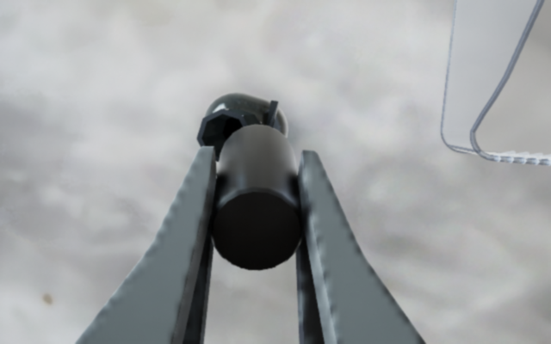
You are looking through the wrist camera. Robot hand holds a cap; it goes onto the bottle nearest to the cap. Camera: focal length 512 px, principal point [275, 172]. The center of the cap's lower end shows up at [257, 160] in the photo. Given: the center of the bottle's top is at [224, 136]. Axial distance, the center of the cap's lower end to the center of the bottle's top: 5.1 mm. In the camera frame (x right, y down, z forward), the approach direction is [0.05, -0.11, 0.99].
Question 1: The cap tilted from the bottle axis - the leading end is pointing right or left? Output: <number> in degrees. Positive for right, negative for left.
-4

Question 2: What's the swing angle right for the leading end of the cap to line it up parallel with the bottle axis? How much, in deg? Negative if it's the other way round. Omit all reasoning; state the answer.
4

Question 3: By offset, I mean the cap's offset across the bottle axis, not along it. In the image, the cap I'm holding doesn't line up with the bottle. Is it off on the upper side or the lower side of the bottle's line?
lower

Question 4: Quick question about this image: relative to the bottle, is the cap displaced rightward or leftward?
It's displaced rightward.

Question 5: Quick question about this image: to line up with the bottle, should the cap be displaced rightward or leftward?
It should be displaced leftward.

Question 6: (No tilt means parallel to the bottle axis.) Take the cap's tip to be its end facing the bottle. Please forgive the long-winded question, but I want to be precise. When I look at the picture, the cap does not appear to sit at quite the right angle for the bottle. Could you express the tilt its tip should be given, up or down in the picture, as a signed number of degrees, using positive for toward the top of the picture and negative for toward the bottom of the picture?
-14°
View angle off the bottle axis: 9°
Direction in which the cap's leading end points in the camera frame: [-0.03, -0.34, 0.94]
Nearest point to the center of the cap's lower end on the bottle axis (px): [221, 137]
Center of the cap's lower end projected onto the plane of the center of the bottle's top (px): [259, 158]
